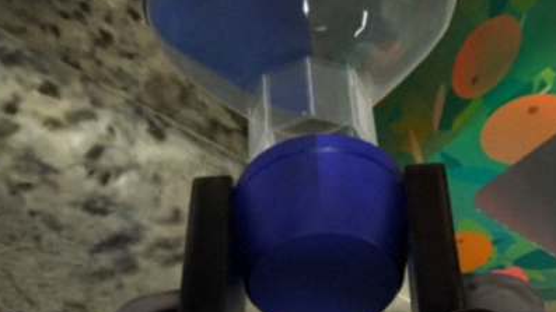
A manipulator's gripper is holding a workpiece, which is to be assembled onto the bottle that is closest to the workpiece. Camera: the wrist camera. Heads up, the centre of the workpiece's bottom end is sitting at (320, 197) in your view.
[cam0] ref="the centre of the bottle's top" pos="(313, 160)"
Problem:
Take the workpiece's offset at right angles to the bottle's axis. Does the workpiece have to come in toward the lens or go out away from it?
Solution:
out
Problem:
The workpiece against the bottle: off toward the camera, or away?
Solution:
toward the camera
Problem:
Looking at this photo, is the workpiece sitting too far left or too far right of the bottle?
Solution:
It's sitting too far right.
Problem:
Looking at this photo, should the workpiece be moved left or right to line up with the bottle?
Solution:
It should be moved left.
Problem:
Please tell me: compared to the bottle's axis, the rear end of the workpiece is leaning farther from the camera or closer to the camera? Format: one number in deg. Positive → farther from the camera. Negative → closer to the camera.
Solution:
-4
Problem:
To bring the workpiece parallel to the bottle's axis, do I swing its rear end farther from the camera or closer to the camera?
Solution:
Farther
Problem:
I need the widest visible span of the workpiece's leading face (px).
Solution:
174 px
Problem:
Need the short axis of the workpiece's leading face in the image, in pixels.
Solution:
126 px
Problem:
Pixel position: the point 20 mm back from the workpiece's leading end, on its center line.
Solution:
(323, 278)
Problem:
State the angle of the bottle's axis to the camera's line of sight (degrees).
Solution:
45 deg
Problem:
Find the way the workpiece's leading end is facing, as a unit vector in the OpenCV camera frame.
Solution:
[0.02, -0.71, 0.71]
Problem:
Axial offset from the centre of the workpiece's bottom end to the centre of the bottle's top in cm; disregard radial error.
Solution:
1.94 cm
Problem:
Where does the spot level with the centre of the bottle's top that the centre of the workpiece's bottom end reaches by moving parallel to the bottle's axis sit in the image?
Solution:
(313, 123)
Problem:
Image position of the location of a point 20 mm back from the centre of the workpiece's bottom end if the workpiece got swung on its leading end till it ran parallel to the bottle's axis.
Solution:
(327, 283)
